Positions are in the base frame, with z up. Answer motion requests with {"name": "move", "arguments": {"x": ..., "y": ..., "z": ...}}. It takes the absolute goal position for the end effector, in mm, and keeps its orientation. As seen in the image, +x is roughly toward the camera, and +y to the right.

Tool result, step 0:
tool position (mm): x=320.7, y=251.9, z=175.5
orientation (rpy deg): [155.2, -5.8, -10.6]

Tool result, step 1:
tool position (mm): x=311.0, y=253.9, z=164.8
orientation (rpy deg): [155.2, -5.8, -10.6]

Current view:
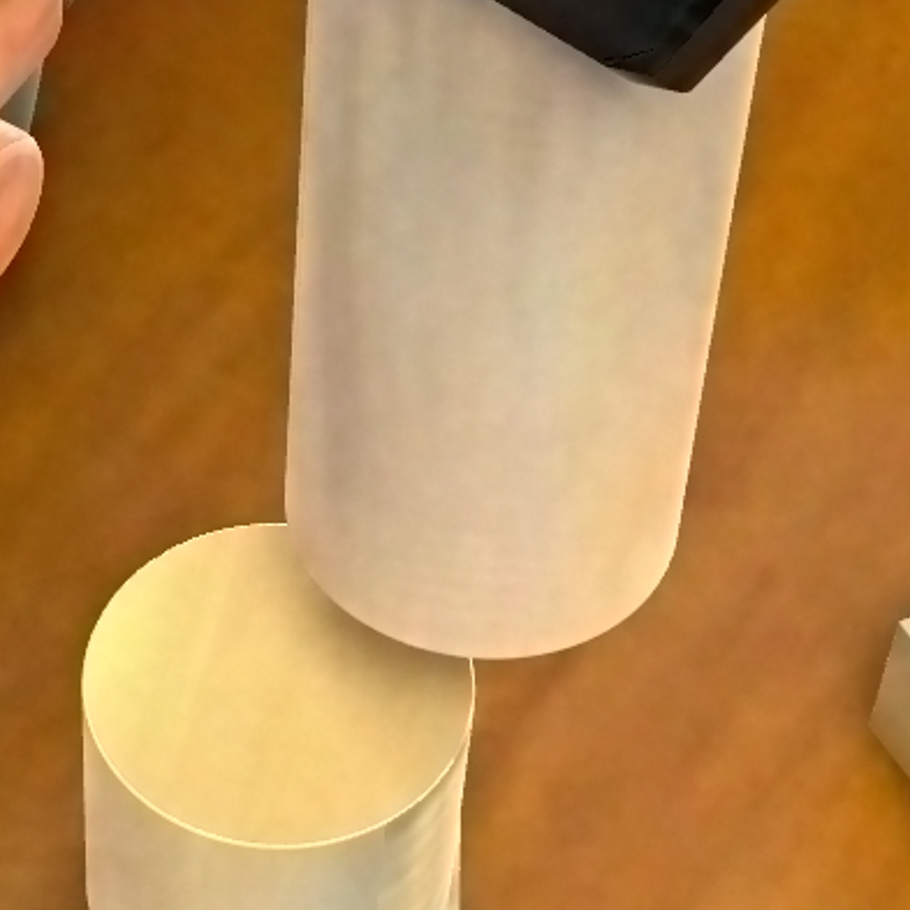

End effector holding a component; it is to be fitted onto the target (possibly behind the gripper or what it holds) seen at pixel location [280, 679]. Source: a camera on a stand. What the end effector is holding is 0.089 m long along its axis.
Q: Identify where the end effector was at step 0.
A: x=320.7, y=251.9, z=175.5

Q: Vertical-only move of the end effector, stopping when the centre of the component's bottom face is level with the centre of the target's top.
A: {"name": "move", "arguments": {"x": 311.0, "y": 253.9, "z": 156.7}}

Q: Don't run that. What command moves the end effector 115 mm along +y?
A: {"name": "move", "arguments": {"x": 311.0, "y": 368.9, "z": 164.8}}
